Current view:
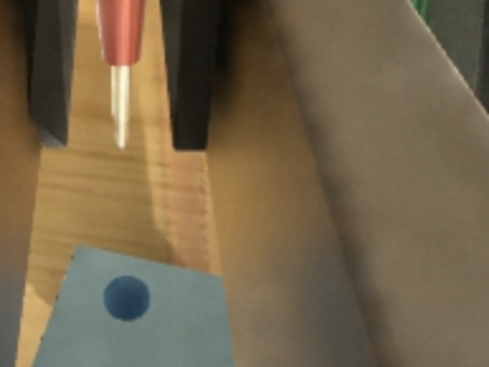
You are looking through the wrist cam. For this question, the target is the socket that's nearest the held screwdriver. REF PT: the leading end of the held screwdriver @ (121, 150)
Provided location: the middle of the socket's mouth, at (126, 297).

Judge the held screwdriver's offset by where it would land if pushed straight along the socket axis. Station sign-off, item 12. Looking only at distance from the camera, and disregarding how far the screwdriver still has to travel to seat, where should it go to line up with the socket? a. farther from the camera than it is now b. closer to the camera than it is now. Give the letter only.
b
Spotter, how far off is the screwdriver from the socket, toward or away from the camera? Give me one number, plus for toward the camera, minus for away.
-3.1 mm
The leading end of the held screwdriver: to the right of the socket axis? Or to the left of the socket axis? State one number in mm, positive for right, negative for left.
-0.1
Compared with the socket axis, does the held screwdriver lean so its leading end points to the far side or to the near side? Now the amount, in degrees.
1.0 deg to the near side
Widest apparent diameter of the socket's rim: 47 px
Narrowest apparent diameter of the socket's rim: 45 px
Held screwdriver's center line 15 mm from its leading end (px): (121, 78)
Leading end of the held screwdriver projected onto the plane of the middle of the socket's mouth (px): (126, 282)
